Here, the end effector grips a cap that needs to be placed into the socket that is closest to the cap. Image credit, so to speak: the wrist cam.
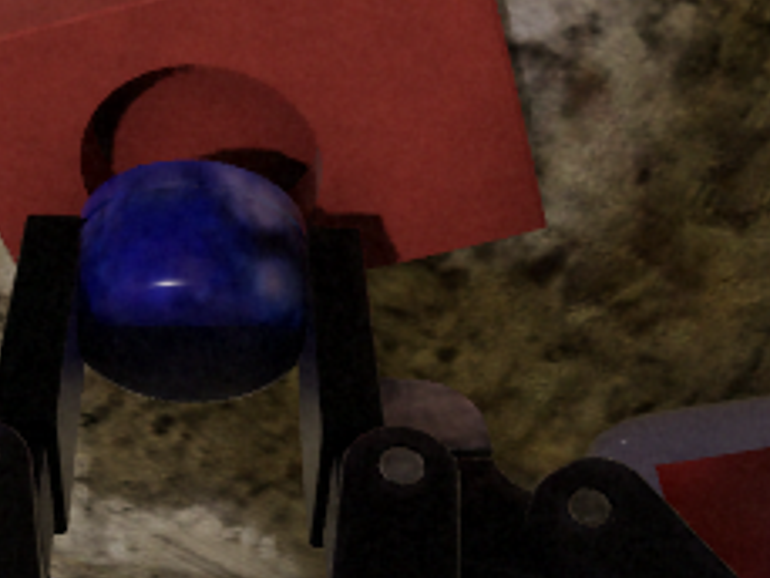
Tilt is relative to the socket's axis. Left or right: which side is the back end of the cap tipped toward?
Right
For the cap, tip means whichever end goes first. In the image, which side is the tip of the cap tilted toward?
Left
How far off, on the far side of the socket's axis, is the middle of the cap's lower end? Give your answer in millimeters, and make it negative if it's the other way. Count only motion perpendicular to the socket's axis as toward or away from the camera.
3.6
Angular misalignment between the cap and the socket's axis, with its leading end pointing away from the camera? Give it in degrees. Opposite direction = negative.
-13
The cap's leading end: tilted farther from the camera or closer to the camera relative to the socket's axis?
Closer
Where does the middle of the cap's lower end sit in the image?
[192, 234]
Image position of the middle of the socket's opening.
[200, 170]
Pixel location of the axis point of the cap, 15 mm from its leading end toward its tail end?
[189, 327]
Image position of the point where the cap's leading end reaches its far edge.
[182, 299]
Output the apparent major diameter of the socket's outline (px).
243 px
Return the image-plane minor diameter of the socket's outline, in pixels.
197 px
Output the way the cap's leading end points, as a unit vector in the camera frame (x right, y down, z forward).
[-0.06, -0.65, 0.76]
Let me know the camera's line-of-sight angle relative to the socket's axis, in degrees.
35°
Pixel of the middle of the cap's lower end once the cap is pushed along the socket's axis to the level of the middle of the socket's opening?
[198, 190]
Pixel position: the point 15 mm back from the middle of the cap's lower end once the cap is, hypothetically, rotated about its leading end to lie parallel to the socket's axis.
[182, 308]
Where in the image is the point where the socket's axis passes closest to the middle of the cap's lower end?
[194, 213]
